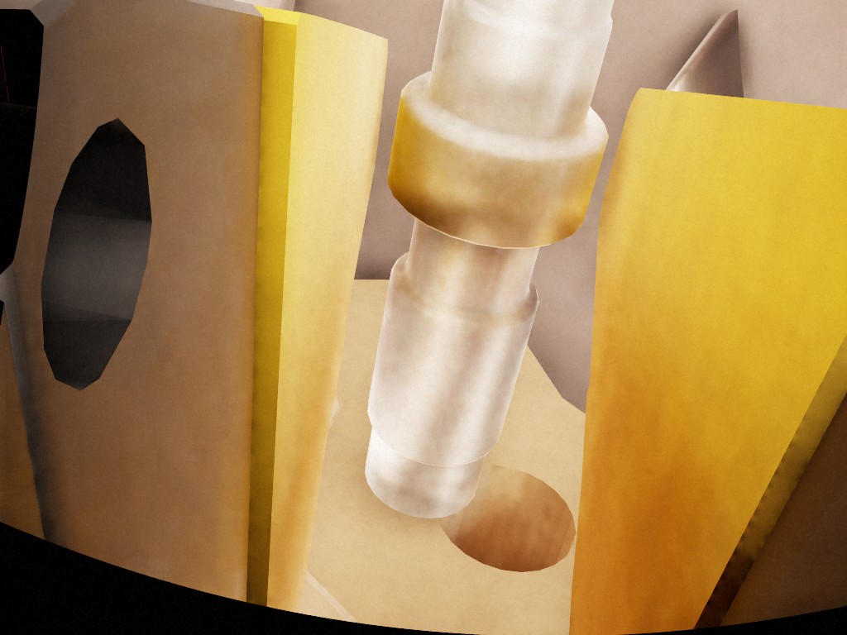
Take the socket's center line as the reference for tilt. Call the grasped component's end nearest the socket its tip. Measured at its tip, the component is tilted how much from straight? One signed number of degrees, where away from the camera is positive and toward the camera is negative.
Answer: +2°
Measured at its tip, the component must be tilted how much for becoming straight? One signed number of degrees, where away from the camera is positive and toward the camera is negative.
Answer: -2°
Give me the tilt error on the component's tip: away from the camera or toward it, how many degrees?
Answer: Away from the camera, 2°
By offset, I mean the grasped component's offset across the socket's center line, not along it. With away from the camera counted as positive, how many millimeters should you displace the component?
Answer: 7 mm
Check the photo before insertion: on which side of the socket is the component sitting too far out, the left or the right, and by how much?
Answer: The left, 12 mm
